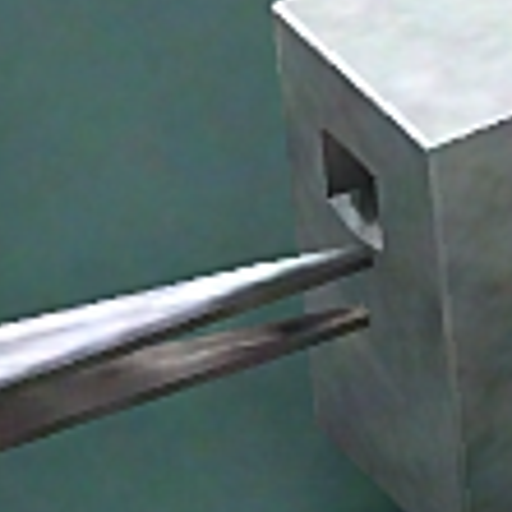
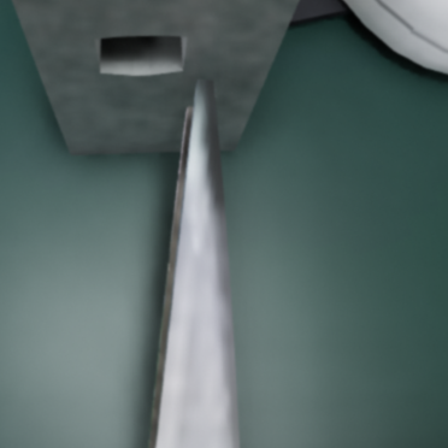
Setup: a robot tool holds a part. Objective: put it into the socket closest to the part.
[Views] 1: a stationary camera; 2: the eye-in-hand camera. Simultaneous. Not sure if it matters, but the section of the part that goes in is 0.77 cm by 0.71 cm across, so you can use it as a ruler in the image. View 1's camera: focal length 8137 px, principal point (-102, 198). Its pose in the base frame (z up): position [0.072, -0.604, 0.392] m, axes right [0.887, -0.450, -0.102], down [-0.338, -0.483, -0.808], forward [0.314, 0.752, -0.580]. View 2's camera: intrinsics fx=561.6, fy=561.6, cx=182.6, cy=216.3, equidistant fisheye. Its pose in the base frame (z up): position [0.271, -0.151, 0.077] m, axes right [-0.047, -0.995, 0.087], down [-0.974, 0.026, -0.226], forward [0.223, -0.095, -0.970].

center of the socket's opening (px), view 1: (351, 191)
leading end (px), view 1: (367, 284)
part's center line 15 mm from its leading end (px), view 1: (187, 336)
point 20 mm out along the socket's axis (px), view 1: (121, 280)
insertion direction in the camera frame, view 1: [0.89, -0.34, 0.31]
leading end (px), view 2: (199, 96)
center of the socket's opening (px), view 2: (141, 56)
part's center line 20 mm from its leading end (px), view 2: (195, 288)
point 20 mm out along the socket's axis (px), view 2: (147, 260)
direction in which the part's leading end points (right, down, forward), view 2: [0.03, -0.96, 0.28]
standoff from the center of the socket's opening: 2.4 mm
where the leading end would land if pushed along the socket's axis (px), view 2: (197, 76)
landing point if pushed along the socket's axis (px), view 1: (394, 274)
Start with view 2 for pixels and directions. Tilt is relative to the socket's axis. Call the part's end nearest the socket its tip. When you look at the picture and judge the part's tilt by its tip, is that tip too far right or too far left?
The tip is too far right.
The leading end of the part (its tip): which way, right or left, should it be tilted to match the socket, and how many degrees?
Left, 4°
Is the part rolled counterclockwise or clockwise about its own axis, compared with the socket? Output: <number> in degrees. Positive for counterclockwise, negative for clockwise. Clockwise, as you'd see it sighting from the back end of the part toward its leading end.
-6
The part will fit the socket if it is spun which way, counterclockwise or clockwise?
counterclockwise
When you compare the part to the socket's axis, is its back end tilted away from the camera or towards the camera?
towards
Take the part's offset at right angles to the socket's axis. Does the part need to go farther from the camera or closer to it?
Closer to the camera, by 4.7 mm.
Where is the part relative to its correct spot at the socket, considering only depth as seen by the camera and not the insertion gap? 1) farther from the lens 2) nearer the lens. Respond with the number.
1
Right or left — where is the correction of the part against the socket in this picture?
Left
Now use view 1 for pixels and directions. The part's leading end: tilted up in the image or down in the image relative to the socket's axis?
down
